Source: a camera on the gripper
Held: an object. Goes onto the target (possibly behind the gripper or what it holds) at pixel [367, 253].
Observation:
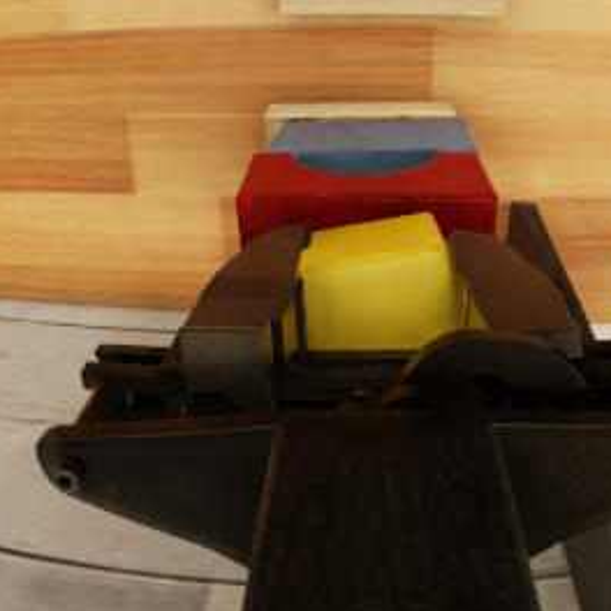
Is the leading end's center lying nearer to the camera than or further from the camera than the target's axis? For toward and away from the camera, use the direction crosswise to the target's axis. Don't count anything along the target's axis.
Further
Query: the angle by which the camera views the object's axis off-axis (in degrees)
17°
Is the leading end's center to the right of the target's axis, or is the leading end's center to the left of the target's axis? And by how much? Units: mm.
Right, 2.5 mm
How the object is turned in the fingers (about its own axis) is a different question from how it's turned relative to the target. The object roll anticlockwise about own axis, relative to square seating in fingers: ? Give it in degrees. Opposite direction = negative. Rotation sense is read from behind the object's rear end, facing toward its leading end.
9
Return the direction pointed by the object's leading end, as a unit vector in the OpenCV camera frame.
[-0.02, -0.13, 0.99]
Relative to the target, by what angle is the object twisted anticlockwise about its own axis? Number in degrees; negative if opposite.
9
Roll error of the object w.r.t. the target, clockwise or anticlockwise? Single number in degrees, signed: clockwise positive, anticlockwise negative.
-9
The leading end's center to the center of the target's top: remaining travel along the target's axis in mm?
7.1 mm
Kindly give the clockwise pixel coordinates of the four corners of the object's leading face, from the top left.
(305, 232), (431, 210), (450, 330), (329, 350)
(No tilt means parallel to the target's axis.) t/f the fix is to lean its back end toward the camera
false
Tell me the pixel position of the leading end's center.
(379, 283)
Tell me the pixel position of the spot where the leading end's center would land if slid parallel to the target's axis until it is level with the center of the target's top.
(378, 267)
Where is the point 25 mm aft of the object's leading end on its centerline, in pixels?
(381, 320)
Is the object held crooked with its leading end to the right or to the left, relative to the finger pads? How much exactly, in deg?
0°
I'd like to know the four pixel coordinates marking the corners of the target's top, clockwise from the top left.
(234, 196), (499, 193), (490, 303), (246, 306)
